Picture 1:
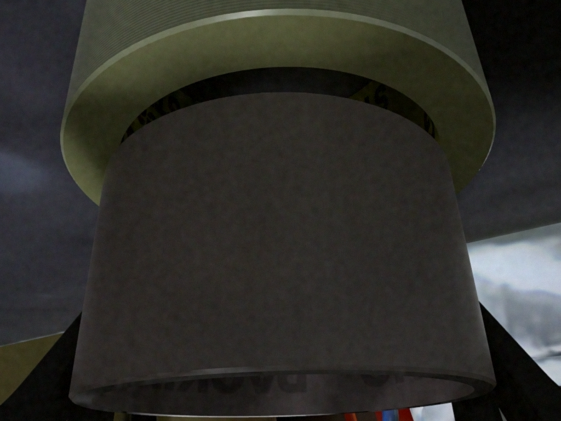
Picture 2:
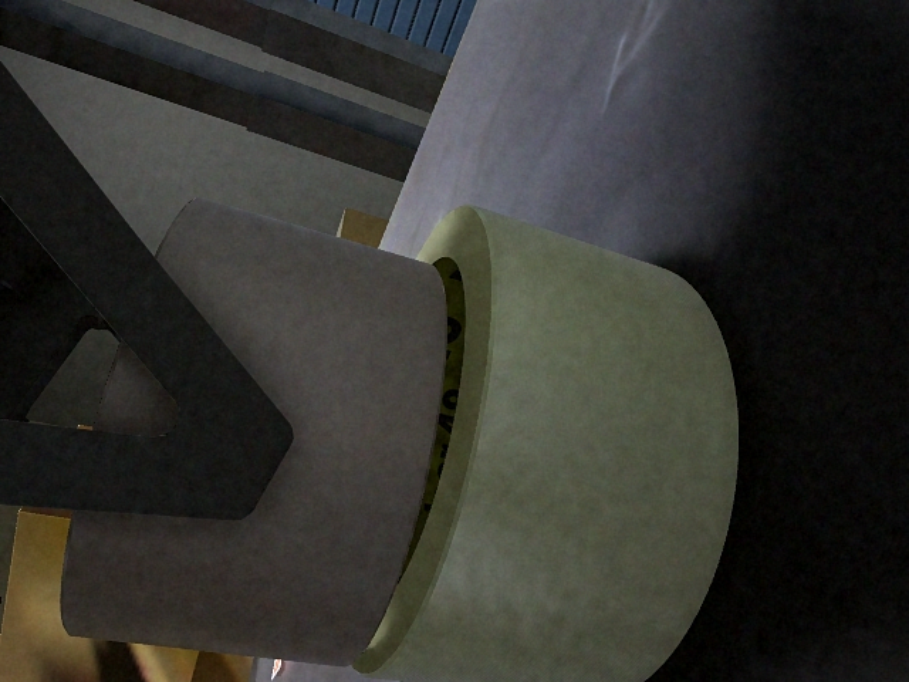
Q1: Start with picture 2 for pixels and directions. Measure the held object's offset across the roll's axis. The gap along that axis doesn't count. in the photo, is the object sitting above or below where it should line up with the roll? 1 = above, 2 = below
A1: 2
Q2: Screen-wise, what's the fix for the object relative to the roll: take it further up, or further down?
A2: Take it further up on the screen.
